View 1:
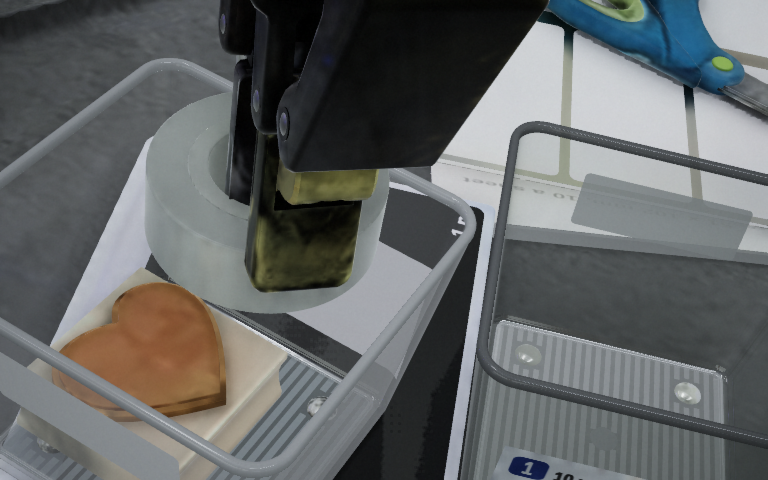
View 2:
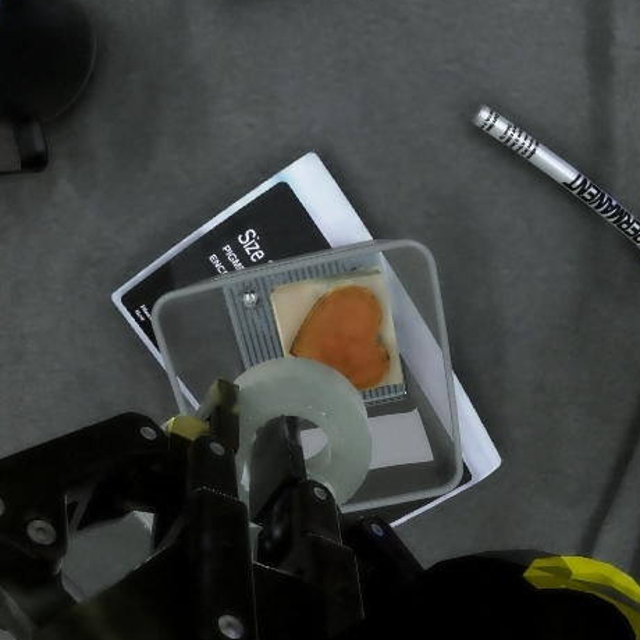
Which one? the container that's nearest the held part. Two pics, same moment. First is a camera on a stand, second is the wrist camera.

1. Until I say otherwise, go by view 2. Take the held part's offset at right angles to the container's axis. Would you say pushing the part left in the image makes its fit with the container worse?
Yes
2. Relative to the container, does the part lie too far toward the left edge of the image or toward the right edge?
It lies too far toward the left edge.
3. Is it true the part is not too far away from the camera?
No
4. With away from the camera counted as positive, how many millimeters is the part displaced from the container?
9.7 mm
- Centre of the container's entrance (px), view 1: (208, 232)
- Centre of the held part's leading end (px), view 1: (262, 226)
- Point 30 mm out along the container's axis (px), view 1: (216, 134)
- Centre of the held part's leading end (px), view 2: (292, 427)
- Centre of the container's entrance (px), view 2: (315, 401)
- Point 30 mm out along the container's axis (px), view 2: (314, 441)
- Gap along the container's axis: 2.7 mm
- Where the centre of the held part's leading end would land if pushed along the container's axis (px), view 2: (293, 424)
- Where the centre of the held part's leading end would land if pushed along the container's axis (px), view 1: (261, 234)
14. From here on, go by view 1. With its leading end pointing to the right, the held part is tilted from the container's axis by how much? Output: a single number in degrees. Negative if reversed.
0.4
